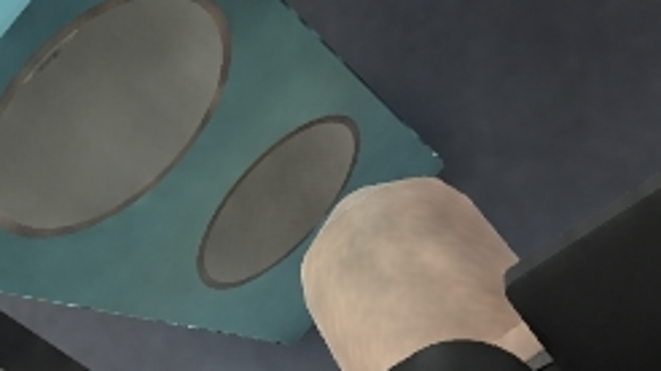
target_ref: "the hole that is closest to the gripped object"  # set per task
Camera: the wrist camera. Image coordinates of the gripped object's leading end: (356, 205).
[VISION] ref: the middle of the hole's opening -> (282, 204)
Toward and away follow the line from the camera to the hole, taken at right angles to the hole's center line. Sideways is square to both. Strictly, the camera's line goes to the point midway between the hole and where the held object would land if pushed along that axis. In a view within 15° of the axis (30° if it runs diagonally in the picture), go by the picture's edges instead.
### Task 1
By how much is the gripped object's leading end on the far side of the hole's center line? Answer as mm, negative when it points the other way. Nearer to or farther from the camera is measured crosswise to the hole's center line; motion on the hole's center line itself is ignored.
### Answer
0.6
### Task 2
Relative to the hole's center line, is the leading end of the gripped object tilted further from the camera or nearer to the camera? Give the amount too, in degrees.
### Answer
6° further
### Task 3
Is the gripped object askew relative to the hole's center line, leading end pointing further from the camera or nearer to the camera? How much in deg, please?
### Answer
6° further
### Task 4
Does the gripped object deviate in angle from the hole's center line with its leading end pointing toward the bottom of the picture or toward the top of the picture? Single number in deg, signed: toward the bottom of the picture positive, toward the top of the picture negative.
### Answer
-13
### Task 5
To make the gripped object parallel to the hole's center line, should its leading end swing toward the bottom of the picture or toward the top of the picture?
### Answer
down
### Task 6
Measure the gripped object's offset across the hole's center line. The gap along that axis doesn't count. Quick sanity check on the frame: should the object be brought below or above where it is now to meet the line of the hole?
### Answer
Below
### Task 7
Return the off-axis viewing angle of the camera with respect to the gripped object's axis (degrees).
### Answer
63
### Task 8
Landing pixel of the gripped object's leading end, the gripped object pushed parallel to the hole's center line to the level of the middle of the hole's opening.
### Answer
(315, 170)
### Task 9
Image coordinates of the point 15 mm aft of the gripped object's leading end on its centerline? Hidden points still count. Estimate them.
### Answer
(404, 277)
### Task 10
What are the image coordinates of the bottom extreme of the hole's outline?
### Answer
(215, 280)
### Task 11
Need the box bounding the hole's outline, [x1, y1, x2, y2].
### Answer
[204, 123, 353, 282]
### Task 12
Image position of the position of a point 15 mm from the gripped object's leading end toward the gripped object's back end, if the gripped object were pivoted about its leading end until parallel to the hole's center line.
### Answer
(423, 264)
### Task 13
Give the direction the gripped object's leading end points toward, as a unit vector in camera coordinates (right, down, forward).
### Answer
[-0.49, -0.72, 0.49]
